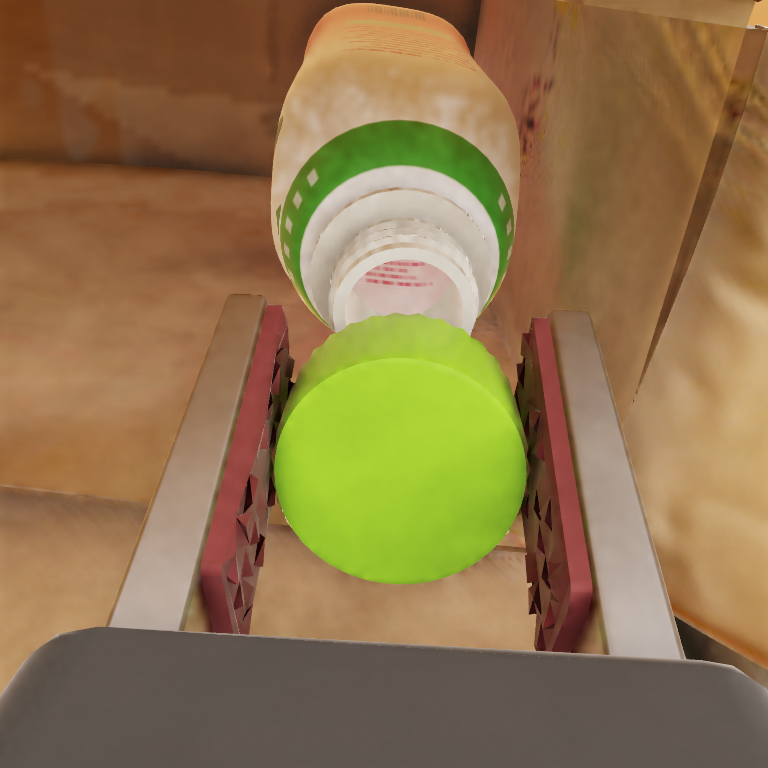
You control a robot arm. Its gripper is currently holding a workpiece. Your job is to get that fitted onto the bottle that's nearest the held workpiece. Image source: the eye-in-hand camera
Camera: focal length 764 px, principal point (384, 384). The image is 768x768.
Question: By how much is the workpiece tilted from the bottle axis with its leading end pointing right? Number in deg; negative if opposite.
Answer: 2

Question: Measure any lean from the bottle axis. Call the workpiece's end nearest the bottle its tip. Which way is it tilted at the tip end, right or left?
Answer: right

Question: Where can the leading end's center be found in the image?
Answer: (401, 423)

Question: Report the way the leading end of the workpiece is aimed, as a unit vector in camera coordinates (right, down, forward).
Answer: [0.04, -0.35, 0.94]

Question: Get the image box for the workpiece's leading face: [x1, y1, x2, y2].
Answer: [287, 313, 516, 523]

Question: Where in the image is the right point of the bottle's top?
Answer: (476, 308)

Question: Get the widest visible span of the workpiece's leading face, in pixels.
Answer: 230 px

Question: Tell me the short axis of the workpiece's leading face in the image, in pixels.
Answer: 210 px

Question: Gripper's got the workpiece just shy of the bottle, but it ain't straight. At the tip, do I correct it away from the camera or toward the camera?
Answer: Toward

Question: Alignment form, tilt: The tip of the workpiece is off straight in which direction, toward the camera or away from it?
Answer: The tip is off straight by 12° away from the camera.

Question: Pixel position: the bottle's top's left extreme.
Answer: (332, 320)

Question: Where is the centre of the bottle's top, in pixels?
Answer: (404, 314)

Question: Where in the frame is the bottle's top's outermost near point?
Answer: (399, 247)

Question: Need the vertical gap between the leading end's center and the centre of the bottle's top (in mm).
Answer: 32.5 mm

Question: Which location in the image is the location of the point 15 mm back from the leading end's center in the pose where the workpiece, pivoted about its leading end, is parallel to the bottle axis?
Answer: (406, 496)

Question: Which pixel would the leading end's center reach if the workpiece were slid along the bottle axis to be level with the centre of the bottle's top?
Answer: (394, 314)
